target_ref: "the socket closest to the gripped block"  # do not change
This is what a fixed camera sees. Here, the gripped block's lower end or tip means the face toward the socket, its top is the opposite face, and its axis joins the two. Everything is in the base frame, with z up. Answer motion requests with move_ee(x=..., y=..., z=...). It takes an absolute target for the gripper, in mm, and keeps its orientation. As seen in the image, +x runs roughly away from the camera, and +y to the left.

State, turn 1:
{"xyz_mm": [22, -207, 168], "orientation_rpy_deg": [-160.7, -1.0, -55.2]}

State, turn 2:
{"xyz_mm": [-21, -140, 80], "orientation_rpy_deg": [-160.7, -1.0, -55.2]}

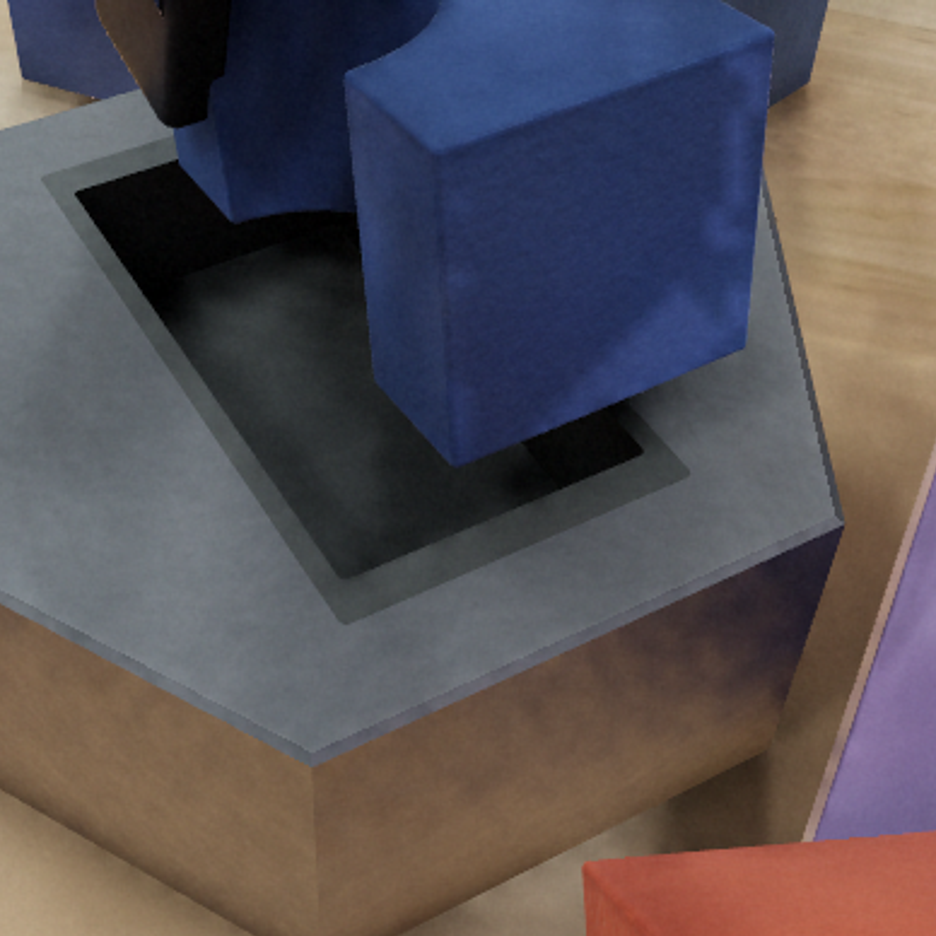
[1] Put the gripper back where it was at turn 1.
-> move_ee(x=22, y=-207, z=168)
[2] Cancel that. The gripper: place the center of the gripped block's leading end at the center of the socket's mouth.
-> move_ee(x=-26, y=-128, z=74)
